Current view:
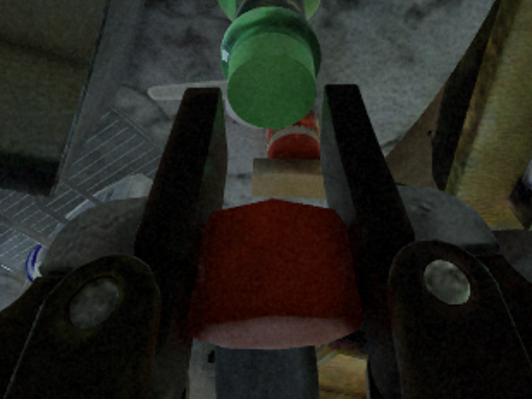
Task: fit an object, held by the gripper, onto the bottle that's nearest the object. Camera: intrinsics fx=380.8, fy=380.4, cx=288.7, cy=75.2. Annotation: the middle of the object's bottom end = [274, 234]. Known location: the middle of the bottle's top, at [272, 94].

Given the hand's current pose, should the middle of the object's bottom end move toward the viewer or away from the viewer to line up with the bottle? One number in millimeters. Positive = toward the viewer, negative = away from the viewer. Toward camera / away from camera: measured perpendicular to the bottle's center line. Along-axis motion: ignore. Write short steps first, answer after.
Leading end at [274, 234], bottle at [272, 94]
Gap along the axis ≈ 37.8 mm
Pushed straight on, it lands at [271, 99]
Its miss has a component of 5.3 px away from the viewer
Scale that way ≈ 3.39 px/mm
Offset = 5.3 / 3.39 = 1.6 mm
Answer: +1.6

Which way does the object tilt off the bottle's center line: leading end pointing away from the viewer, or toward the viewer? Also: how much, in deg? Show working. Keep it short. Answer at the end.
If it were straight, the object would be seen about 54° from end-on
It's seen about 69° from end-on
Its tail end leans 69 - 54 = 15° away from the viewer, so its leading end points toward the viewer
Answer: 15° toward

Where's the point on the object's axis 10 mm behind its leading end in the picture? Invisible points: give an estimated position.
[275, 305]

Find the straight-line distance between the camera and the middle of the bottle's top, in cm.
9.2 cm

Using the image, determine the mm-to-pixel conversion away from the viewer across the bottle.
3.4

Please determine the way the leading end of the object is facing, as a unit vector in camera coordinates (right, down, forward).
[-0.04, -0.72, 0.69]

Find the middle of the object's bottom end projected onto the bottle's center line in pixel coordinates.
[275, 228]
